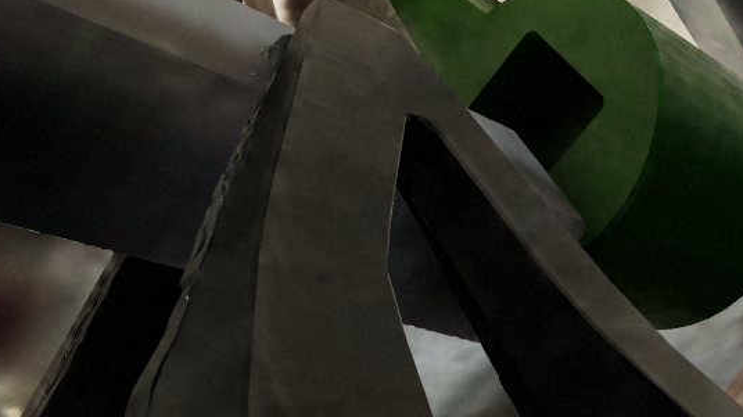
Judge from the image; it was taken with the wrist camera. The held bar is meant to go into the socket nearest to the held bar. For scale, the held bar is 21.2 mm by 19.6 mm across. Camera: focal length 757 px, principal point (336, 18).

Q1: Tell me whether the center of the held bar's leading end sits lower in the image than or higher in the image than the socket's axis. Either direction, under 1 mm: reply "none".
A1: lower
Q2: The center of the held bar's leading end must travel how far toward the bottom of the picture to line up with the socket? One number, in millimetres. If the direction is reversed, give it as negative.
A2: -15.2
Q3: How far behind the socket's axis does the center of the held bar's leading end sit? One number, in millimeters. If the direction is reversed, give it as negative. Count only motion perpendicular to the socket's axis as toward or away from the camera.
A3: -8.0
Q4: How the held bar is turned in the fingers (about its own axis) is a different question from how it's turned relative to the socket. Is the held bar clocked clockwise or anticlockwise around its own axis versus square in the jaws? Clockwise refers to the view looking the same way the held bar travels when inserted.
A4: anticlockwise
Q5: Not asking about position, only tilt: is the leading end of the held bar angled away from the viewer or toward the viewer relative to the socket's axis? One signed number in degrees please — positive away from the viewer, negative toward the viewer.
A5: 1
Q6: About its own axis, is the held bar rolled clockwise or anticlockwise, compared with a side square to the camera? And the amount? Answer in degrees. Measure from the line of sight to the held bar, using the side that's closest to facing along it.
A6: clockwise, 31 deg
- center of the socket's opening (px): (518, 120)
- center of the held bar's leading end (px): (495, 231)
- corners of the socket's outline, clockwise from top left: (531, 27), (607, 101), (504, 223), (446, 135)
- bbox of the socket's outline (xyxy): [446, 27, 607, 223]
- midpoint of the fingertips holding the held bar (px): (272, 120)
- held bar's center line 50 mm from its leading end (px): (150, 106)
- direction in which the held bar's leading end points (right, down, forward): [0.78, 0.38, 0.49]
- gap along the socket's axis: 4.1 mm
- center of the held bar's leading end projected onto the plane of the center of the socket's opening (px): (516, 239)
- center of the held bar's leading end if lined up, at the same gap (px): (499, 110)
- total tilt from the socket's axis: 1 deg
